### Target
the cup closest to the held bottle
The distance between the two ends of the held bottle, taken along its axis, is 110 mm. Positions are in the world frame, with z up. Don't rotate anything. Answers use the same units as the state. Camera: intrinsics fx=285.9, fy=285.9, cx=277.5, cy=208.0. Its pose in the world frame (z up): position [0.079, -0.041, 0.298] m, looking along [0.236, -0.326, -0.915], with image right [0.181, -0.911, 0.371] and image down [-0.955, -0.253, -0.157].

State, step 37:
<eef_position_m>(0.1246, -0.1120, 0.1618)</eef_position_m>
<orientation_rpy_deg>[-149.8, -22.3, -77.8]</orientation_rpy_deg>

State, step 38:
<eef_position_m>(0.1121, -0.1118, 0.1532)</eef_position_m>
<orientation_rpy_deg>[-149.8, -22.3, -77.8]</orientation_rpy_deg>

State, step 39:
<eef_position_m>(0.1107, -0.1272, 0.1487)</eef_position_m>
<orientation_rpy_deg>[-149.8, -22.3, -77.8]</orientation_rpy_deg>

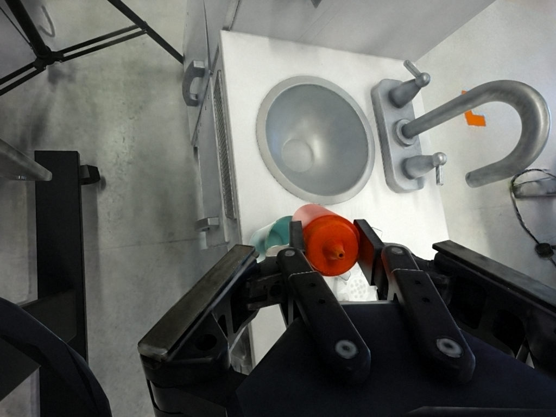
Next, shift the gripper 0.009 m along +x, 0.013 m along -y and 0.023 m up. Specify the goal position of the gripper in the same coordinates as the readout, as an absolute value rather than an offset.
(0.1197, -0.1402, 0.1717)
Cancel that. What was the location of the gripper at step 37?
(0.1246, -0.1120, 0.1618)
